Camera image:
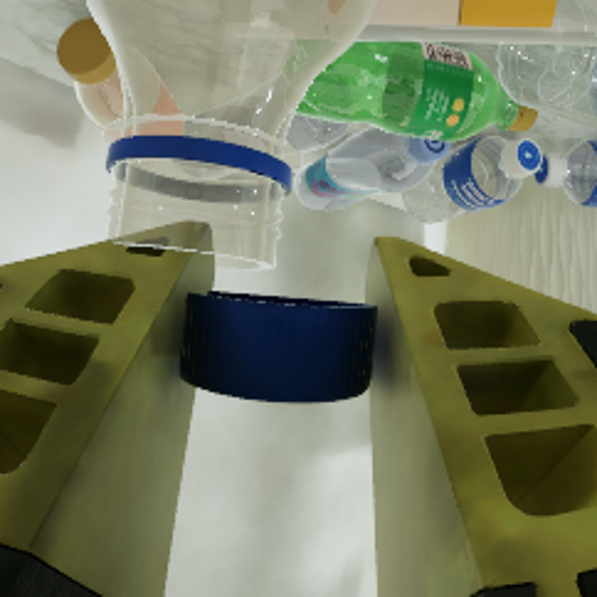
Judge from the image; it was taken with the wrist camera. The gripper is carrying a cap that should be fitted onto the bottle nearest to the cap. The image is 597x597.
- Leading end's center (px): [278, 299]
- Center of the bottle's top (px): [189, 259]
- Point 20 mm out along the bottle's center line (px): [175, 394]
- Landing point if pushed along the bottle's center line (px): [280, 269]
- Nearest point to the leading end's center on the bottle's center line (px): [185, 289]

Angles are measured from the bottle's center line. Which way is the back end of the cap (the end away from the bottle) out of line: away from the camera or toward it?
Away from the camera

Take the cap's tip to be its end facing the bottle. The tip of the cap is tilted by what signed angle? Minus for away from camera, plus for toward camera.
+4°
